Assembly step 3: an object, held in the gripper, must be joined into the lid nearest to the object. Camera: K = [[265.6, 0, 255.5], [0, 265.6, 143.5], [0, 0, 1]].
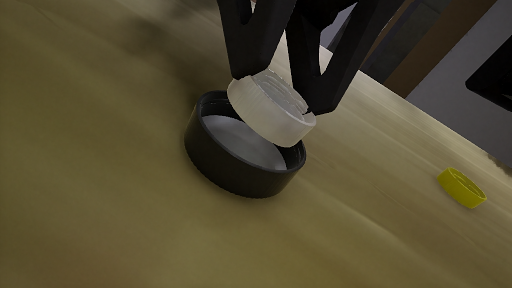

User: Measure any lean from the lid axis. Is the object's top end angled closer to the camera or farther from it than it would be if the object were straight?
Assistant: It's angled farther from the camera.

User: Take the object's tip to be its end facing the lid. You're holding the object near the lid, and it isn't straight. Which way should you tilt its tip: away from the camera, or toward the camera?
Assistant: away

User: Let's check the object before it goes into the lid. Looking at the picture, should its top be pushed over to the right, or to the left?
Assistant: Left

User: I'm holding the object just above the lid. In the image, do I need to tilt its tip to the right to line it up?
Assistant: Yes
